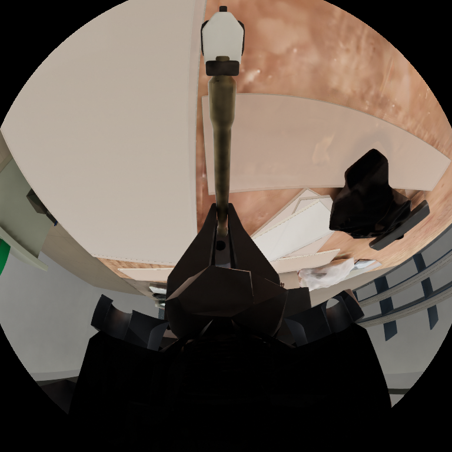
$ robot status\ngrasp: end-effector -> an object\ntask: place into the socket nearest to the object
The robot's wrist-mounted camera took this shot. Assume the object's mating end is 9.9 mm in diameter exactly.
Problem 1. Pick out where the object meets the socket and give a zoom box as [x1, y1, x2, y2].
[190, 180, 290, 280]
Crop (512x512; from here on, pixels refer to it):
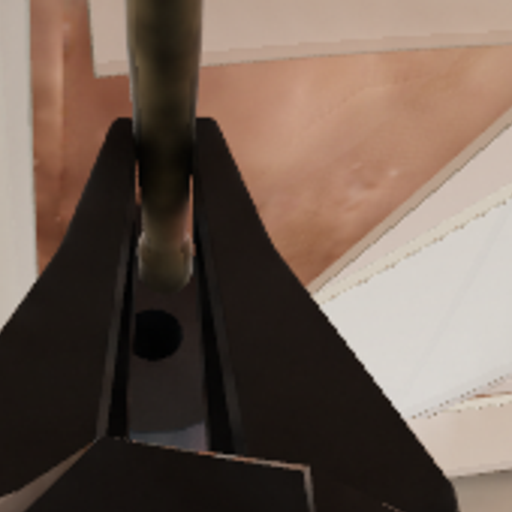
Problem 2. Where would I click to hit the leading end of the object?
(165,272)
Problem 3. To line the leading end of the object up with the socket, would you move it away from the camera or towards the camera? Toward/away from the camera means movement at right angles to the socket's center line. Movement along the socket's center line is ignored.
Towards
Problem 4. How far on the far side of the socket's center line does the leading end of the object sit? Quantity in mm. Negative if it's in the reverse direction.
2.6
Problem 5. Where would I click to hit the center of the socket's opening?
(153,334)
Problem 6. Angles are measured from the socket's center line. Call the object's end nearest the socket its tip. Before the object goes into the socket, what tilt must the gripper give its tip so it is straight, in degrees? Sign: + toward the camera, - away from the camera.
+4.2°
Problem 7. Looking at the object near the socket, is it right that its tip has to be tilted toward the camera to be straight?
Yes
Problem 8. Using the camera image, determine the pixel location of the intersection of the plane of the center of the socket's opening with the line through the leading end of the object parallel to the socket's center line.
(164,323)
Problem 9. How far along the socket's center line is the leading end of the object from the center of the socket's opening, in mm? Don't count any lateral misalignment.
20.0 mm
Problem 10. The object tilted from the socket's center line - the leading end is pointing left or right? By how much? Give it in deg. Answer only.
0.7° right
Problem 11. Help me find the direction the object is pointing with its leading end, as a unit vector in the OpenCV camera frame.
[-0.02, 0.51, 0.86]
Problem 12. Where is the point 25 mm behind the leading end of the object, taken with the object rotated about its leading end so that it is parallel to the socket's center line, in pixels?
(166,193)
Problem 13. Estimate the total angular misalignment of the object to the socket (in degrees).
4.2
